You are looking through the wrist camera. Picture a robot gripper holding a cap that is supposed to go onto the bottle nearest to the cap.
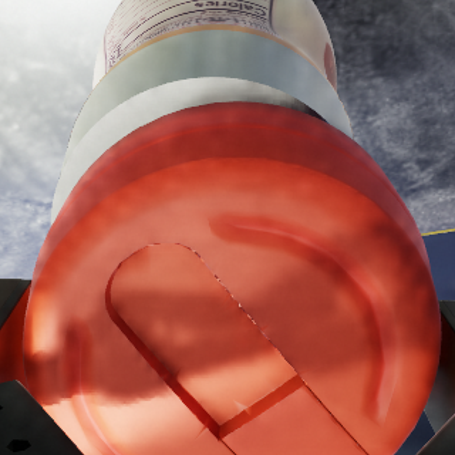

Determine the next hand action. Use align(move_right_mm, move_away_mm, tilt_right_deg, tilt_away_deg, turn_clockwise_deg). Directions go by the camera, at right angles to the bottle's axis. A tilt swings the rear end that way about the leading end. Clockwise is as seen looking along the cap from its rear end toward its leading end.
align(-4.1, -5.8, -1, 4, 0)
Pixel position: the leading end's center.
(227, 280)
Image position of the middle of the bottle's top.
(209, 233)
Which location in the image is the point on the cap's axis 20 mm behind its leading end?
(228, 332)
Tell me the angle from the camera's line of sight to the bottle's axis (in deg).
28
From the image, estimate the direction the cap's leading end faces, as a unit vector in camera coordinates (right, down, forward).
[0.03, -0.39, 0.92]
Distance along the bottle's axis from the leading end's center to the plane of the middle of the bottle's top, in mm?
8.7 mm
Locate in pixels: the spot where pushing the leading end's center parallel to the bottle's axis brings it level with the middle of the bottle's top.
(228, 259)
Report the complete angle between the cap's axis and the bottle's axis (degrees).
4
